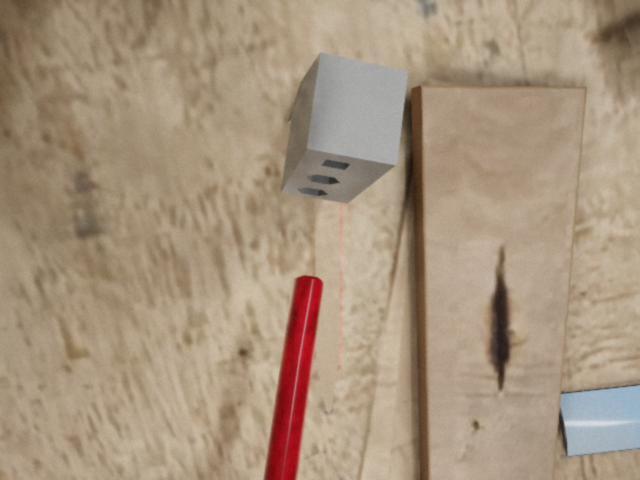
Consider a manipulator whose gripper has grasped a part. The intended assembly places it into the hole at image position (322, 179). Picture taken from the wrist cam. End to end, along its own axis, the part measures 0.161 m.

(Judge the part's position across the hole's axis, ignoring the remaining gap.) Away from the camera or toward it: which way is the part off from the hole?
toward
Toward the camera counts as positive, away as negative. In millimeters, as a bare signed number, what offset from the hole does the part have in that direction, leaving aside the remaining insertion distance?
9
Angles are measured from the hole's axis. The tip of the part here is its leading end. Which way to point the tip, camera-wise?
Toward the camera.
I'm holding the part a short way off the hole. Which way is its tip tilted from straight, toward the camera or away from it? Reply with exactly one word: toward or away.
away
